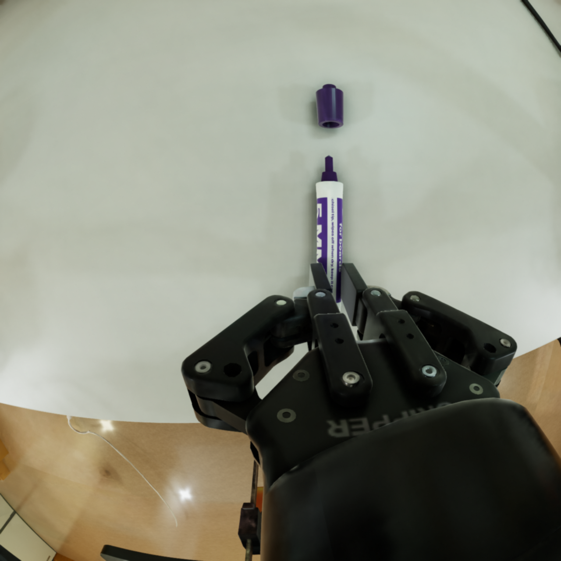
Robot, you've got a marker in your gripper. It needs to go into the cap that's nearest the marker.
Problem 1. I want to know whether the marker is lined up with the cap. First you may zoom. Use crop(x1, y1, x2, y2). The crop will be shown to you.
crop(270, 100, 380, 210)
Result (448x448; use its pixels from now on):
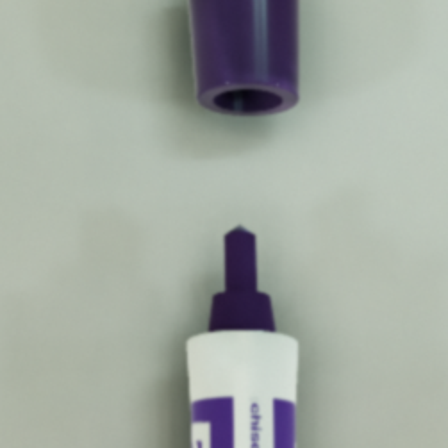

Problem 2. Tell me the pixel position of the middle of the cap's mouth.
(247, 100)

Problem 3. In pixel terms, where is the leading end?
(239, 224)

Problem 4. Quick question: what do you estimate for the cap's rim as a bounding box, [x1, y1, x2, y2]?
[212, 89, 282, 111]

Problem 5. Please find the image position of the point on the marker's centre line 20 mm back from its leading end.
(242, 346)

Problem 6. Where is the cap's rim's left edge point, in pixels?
(212, 100)

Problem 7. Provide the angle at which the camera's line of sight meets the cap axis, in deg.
70

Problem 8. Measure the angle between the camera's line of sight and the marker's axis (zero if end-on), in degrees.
72

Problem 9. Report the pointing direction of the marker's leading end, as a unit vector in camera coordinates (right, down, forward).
[0.00, -0.99, -0.14]

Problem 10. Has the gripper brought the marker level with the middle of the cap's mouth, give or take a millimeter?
no

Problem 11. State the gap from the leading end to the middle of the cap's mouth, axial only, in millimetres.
21.9

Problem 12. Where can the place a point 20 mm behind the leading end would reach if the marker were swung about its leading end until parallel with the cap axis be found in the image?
(241, 348)

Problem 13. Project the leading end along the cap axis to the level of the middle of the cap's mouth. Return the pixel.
(236, 95)

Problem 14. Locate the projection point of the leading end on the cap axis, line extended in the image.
(251, 227)

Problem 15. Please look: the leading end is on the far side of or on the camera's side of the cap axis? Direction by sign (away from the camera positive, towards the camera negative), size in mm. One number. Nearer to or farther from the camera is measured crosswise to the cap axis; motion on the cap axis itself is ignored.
-2.4

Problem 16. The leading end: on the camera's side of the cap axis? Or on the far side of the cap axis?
camera's side

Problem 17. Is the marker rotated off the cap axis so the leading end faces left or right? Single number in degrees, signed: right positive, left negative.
-1
